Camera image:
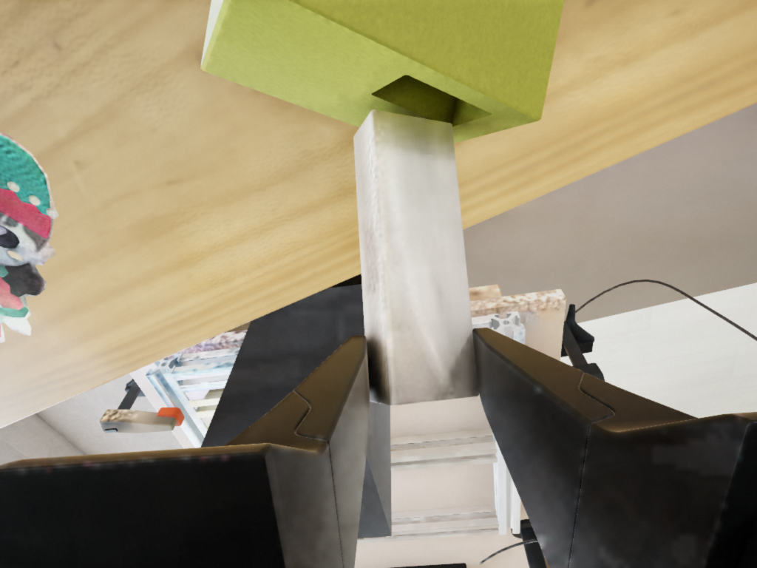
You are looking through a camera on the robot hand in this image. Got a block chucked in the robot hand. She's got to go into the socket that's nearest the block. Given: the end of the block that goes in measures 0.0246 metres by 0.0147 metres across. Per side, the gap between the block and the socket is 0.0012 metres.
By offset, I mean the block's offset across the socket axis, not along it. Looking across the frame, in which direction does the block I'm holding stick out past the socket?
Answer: To the left.
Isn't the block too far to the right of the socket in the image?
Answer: No
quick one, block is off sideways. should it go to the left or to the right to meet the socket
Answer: to the right
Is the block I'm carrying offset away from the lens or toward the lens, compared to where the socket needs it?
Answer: It's offset away from the lens.
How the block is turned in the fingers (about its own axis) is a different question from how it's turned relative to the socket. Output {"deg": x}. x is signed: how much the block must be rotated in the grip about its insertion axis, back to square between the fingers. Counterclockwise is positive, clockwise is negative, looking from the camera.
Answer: {"deg": 22}
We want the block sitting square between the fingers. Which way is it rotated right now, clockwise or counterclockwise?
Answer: Right now it's rotated clockwise, by 22°.
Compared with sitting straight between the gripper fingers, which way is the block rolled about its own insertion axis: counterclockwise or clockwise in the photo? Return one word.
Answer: clockwise
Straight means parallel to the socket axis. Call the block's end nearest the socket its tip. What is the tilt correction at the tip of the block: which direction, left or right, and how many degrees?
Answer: Right, 14°
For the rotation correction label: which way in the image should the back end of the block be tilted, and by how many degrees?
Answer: Left, 14°
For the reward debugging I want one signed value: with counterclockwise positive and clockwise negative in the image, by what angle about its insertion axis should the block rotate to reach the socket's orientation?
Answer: -7°
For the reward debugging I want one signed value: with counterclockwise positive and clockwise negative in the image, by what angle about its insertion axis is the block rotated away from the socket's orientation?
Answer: 7°
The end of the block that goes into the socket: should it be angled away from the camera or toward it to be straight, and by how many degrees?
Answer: Toward the camera, 12°
